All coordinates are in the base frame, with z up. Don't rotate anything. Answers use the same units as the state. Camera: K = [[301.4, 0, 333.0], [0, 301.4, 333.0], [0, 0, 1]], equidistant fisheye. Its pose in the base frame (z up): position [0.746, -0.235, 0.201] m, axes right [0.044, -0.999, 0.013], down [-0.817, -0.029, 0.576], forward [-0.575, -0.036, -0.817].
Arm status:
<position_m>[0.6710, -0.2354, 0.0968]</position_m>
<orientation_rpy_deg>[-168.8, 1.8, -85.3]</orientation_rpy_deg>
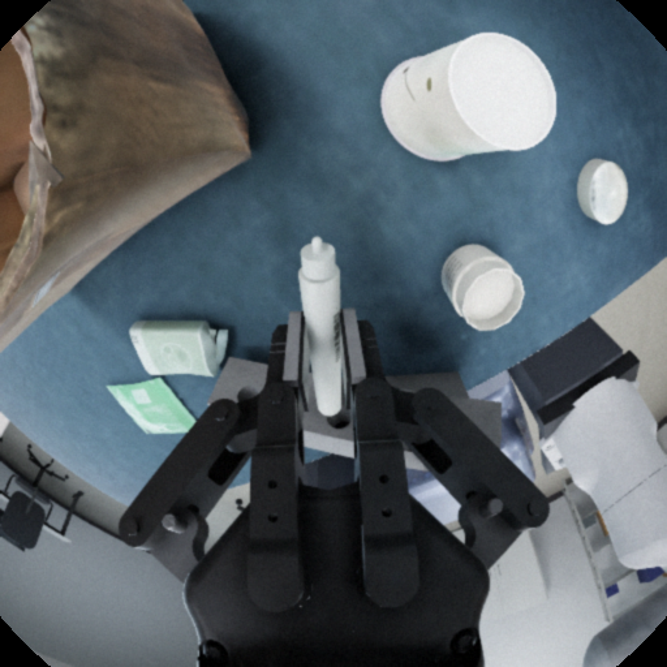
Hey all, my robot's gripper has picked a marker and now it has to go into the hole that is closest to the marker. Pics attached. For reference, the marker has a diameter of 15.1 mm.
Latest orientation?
[-168.8, 1.8, -85.3]

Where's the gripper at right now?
[0.6710, -0.2354, 0.0968]
